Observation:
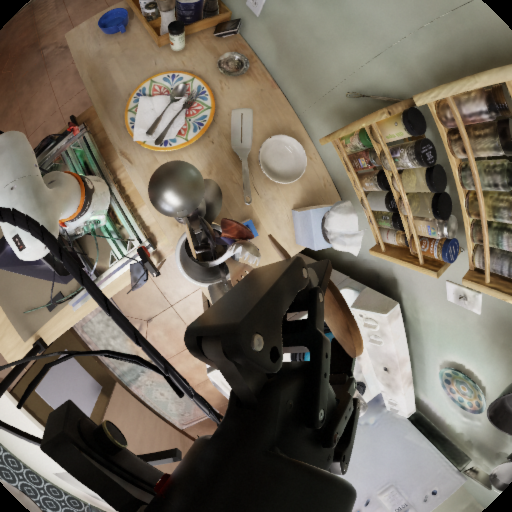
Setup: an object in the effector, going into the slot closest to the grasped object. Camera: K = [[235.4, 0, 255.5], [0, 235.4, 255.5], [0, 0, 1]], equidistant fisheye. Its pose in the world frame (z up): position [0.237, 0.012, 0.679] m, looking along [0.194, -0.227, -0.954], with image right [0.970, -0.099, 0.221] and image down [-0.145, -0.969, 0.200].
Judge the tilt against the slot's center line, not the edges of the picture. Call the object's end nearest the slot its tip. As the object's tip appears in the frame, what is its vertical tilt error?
Tip tilted up

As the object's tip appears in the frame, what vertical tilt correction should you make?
Tip tilted down

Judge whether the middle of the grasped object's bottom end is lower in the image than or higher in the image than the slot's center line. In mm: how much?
Hard to tell from this view: somewhere between 8.0 mm higher and 4.0 mm lower. A closer look or another angle would help.

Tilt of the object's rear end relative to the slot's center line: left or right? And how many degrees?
Left, 7°

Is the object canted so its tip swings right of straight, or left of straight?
Right

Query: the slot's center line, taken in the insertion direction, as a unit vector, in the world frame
[0.00, 0.00, -1.00]

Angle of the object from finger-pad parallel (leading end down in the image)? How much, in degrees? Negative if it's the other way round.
0

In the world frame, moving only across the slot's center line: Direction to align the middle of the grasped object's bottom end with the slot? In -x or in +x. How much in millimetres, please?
Unclear from this view: probably between 9.0 mm -x and 3.0 mm +x. A closer look or another angle would help.

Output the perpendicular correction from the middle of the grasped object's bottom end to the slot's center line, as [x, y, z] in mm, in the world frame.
[0.7, -1.8, 0.0]

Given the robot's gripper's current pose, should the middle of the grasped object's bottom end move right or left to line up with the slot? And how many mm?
Hard to tell from this view: probably between 8.0 mm left and 4.0 mm right. I'd look again from closer, or from another side.

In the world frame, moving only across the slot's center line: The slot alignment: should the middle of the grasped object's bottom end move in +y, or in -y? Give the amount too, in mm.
Hard to tell from this view: somewhere between 4.0 mm -y and 8.0 mm +y. A closer look or another angle would help.

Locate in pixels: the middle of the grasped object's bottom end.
(271, 240)

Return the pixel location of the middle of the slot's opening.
(248, 229)

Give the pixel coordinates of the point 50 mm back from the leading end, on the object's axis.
(276, 245)

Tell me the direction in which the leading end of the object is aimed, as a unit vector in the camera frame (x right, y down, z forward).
[-0.10, -0.25, 0.96]

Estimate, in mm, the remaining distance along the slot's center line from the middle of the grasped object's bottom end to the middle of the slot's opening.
Can't tell exactly when looking along the axis: probably 166 to 232 mm. A side view would settle it.

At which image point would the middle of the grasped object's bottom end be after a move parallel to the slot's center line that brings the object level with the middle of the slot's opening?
(248, 229)
